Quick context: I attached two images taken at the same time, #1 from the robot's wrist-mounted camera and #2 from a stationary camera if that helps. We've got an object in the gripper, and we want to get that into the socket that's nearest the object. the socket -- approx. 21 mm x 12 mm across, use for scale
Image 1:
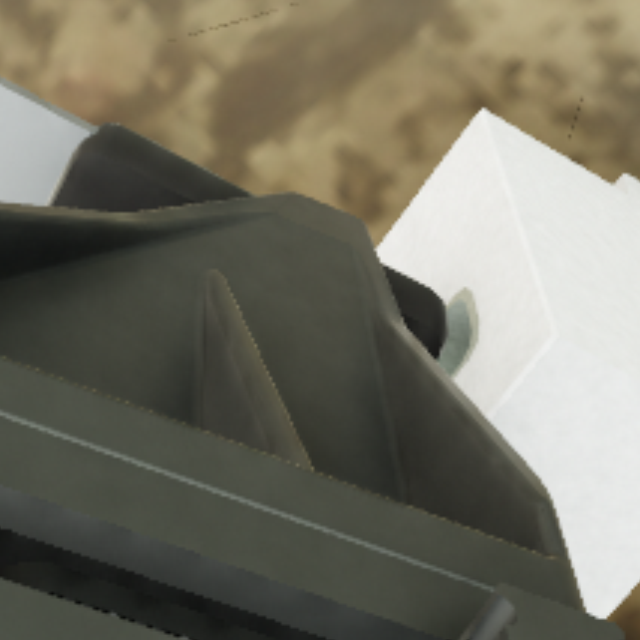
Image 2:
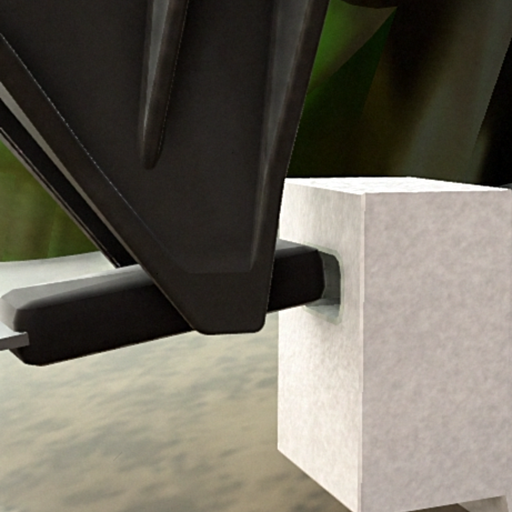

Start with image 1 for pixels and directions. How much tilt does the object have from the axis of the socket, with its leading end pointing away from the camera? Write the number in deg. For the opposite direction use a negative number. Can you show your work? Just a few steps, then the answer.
If it were straight, the object would be seen about 65° from end-on
It's seen about 75° from end-on
Its tail end leans 75 - 65 = 10° further from the camera, so its leading end points nearer to the camera
Answer: -10
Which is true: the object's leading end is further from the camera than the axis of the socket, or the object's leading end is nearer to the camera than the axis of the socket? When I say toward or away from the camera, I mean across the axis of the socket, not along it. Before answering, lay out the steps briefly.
Image 1: leading end at [423, 371], socket at [426, 371]
Image 2: leading end at [308, 266], socket at [319, 281]
Let g be the gap along the axis, d the offset away from image 1's camera, and s the offset downward in image 1
s ≈ 0.2 mm
In image 1 it looks 0.3 mm out along the axis: 0.91 g + 0.42 d = 0.3
In image 2 it looks -3.1 mm across the axis (down is positive): 0.93 d - 0.38 s = -3.1
Solving: g = 1.8 mm, d = -3.3 mm
Answer: nearer
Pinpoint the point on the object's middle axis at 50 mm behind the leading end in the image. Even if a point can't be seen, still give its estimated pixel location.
[99, 200]
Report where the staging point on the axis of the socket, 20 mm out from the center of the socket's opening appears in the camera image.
[304, 304]
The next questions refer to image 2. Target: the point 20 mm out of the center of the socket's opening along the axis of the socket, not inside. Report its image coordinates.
[218, 287]
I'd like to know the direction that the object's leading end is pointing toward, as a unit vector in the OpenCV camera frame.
[0.84, -0.15, 0.53]
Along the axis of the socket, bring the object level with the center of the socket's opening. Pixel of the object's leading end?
[317, 266]
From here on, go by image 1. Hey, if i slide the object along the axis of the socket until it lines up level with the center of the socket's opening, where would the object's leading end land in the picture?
[434, 377]
